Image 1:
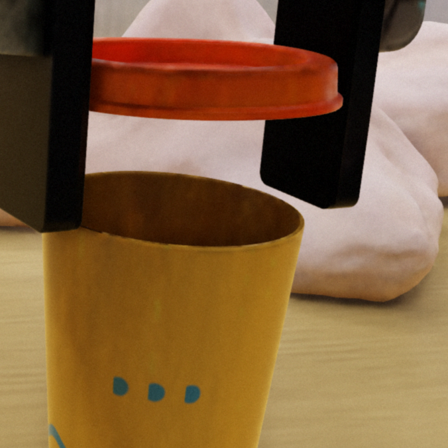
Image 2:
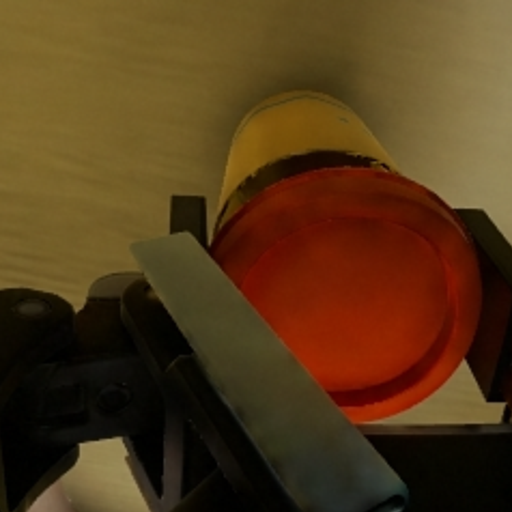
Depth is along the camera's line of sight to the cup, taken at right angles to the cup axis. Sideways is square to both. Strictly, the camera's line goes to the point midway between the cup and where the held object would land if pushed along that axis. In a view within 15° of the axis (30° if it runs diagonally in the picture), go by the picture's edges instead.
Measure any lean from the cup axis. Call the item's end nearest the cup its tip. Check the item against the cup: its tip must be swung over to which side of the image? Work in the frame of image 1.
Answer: Left

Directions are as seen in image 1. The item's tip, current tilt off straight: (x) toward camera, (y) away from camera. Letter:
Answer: x
